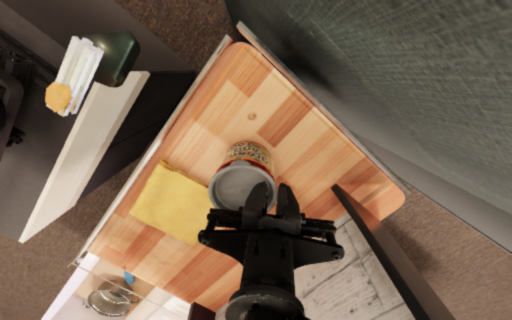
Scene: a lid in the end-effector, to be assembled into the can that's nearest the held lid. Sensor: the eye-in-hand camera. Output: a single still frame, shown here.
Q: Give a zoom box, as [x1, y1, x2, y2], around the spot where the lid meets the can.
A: [190, 140, 300, 250]
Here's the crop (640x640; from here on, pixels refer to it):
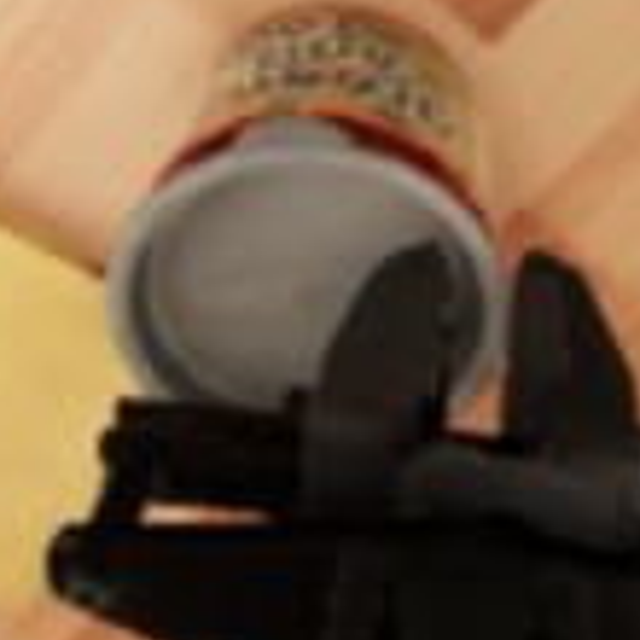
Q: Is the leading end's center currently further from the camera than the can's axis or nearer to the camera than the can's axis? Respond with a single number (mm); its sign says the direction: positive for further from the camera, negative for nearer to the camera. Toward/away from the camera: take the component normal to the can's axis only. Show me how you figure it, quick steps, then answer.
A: Leading end at (310, 293), can at (313, 275)
Gap along the axis ≈ 5.5 mm
Pushed straight in, it lands at (312, 276)
Its miss has a component of 0.8 px further from the camera
Scale that way ≈ 4.95 px/mm
Offset = 0.8 / 4.95 = 0.2 mm
Final answer: 0.2
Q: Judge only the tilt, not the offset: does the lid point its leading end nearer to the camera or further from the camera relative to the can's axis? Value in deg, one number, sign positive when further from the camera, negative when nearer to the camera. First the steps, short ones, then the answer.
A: If it were straight, the lid would be seen about 33° from end-on
It's seen about 38° from end-on
Its rear end leans 38 - 33 = 5° further from the camera, so its leading end points nearer to the camera
Final answer: -5
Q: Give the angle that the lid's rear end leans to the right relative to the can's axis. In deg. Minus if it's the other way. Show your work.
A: Leading end at (310, 293)
10 mm back along its center line: (305, 331)
If it were straight, that would be at (304, 327)
The difference has a component of 0.9 px to the right
At about 6.22 px/mm, that's 0.9 / 6.22 = 0.1 mm
Its rear end leans asin(0.1 / 10) = 1° that way, so its leading end points to the left
Final answer: 1
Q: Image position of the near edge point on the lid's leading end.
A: (332, 153)
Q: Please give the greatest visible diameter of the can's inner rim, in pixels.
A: 355 px
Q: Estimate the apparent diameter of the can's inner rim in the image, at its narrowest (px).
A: 302 px
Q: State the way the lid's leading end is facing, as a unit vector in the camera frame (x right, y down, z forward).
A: [0.03, -0.48, 0.87]
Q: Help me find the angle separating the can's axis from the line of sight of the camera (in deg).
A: 32°
